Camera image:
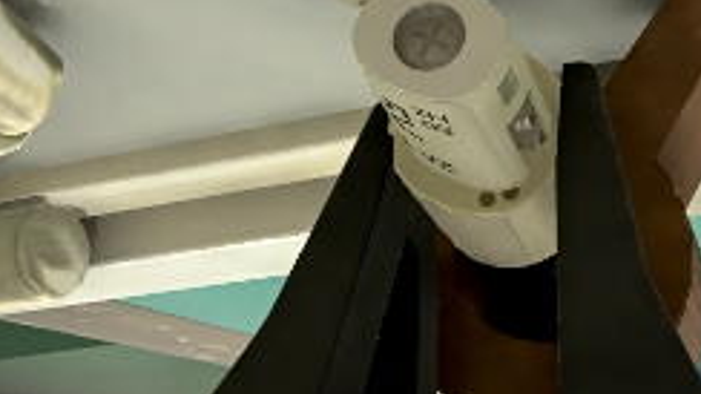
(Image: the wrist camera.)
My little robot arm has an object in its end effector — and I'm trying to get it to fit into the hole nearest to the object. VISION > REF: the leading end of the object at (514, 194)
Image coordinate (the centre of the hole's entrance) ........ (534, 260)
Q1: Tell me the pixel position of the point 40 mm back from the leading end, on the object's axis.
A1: (441, 58)
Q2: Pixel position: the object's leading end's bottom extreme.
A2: (512, 269)
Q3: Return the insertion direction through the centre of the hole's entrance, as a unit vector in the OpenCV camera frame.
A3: [0.18, 0.32, 0.93]
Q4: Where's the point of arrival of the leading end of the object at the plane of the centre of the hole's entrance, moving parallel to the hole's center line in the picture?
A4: (533, 216)
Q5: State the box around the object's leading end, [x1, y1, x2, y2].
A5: [438, 121, 591, 269]
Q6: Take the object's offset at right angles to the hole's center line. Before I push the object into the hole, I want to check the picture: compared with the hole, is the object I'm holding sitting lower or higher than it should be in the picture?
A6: higher
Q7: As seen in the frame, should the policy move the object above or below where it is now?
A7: Below
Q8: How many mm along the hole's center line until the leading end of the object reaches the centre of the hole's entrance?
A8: 11 mm
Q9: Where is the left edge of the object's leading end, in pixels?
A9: (438, 196)
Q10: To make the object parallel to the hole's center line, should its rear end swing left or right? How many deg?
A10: Left, 4°
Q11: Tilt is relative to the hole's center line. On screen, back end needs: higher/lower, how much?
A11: Lower, 2°
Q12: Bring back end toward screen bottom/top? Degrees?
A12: Toward screen bottom, 2°
